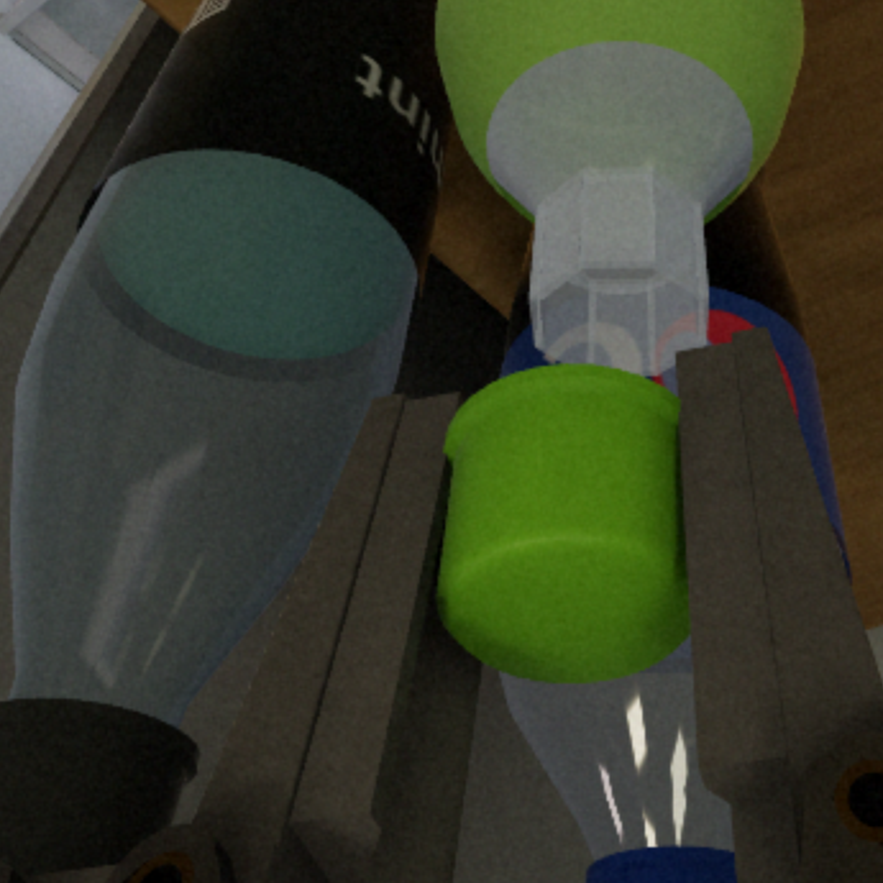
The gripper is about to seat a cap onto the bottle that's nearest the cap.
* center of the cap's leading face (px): (574, 454)
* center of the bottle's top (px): (619, 322)
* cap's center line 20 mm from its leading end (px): (572, 597)
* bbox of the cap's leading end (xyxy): [444, 364, 703, 533]
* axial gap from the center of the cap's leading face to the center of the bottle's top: 22.0 mm
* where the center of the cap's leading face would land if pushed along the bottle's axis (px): (579, 323)
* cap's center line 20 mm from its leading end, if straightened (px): (569, 605)

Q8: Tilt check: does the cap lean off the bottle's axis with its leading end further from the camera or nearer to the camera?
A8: further

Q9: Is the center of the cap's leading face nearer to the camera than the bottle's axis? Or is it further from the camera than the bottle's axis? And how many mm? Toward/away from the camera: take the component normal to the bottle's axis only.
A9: further, 0.3 mm
